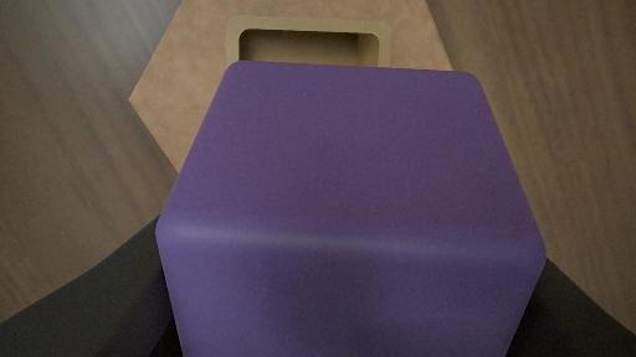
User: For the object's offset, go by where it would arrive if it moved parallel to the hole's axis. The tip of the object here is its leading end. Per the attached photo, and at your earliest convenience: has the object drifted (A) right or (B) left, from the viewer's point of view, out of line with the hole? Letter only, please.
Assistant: B

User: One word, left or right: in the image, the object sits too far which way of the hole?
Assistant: left

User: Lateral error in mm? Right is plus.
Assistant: -5.3 mm

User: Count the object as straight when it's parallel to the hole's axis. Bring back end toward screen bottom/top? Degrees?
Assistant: Toward screen top, 18°

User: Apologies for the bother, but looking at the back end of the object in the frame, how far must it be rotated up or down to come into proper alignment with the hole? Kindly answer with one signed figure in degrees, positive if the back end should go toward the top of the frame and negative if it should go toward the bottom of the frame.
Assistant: +18°

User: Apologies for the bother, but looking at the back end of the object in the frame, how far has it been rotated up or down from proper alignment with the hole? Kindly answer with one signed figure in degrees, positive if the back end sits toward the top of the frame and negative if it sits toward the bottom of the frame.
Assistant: -18°

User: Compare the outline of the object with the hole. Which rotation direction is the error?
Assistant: Counterclockwise

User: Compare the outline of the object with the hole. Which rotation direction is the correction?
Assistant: Clockwise

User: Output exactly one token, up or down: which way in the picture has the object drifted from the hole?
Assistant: up

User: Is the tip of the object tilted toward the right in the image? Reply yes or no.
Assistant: yes

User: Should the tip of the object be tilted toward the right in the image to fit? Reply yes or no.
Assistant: no

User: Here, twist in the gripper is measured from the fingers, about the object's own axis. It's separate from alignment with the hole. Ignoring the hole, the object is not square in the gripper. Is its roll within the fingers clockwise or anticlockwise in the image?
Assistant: Anticlockwise
